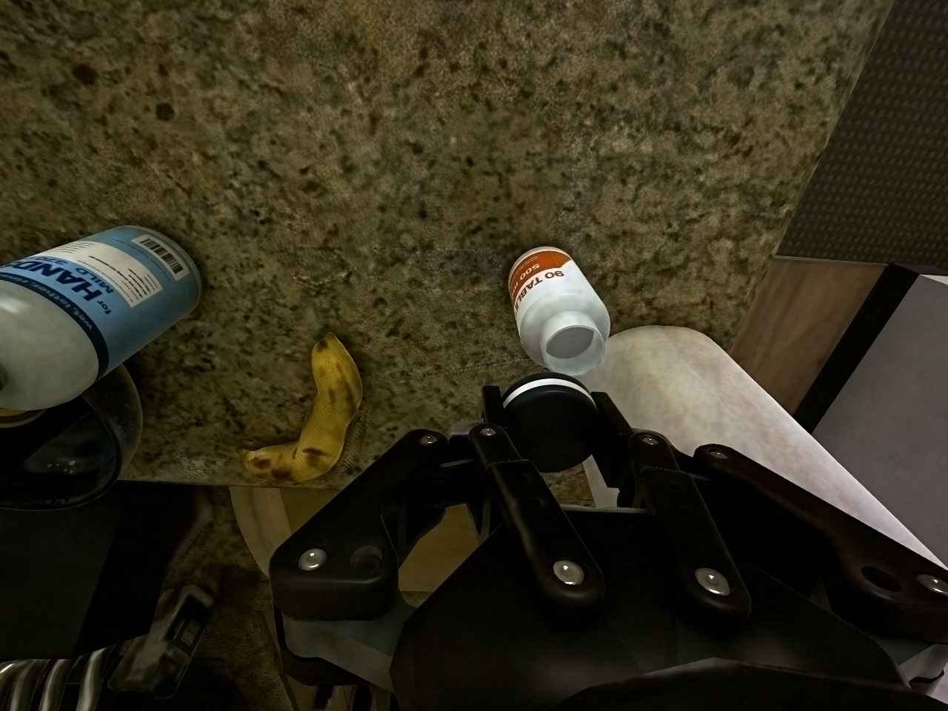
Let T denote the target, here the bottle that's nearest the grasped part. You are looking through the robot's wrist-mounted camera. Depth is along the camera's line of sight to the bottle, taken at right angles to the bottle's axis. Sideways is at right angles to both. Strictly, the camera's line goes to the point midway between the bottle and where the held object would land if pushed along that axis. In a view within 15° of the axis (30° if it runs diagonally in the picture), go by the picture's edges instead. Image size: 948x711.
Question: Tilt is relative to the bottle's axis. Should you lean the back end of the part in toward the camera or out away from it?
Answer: away
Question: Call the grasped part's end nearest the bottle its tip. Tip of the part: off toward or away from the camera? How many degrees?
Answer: Away, 4.2°
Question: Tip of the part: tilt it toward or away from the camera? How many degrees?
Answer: Toward, 4.2°
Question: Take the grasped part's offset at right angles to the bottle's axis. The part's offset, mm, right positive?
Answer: -21 mm
